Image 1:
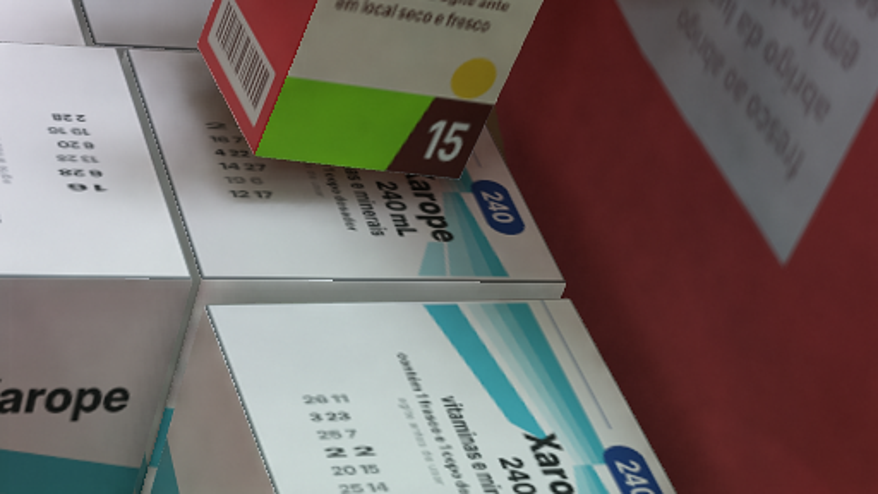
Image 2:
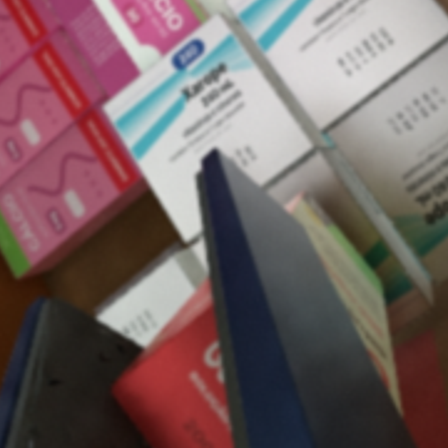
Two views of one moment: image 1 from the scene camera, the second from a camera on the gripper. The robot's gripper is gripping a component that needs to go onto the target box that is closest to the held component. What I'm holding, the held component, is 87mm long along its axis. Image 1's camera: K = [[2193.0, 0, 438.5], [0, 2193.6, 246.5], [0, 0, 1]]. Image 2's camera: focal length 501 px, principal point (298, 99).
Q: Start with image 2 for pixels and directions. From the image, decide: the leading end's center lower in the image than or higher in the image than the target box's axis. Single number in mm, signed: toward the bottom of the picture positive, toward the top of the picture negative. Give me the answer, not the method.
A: -5

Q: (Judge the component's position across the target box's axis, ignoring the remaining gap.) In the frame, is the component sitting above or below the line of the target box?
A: Above

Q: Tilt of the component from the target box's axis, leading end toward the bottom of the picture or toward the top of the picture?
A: up

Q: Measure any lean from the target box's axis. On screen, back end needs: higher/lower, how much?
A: Higher, 4°

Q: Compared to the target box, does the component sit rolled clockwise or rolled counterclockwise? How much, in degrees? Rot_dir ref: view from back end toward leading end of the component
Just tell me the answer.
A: 3 degrees counterclockwise

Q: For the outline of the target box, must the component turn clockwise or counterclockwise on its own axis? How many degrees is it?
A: 3 degrees clockwise

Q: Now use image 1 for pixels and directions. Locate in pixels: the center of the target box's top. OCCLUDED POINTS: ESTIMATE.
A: (341, 162)

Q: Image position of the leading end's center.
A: (327, 113)

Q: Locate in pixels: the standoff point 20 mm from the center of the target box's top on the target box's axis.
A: (371, 68)

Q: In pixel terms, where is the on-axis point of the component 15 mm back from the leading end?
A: (358, 40)

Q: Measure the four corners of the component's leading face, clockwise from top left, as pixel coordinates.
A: (194, 45), (393, 73), (460, 181), (253, 157)

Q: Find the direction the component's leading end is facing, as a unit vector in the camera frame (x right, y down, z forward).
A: [-0.37, 0.79, 0.49]

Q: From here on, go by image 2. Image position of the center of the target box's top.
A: (304, 275)

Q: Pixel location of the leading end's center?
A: (305, 265)

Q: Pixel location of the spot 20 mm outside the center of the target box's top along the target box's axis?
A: (289, 291)

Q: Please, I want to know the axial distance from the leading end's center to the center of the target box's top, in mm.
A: 7

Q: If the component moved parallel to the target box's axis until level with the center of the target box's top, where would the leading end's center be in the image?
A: (309, 260)

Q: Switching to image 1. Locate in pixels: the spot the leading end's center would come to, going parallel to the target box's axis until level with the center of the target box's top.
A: (317, 144)
